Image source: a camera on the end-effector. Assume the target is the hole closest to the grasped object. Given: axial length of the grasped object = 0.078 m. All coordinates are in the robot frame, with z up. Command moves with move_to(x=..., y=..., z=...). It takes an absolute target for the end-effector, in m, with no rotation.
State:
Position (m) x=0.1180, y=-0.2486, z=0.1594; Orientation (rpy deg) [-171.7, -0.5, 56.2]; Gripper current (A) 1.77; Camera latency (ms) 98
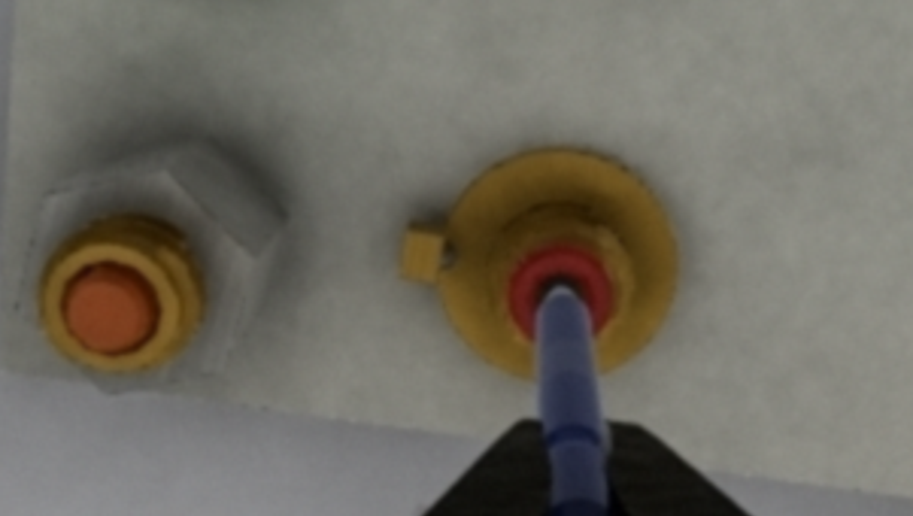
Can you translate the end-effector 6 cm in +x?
move_to(x=0.1780, y=-0.2486, z=0.1594)
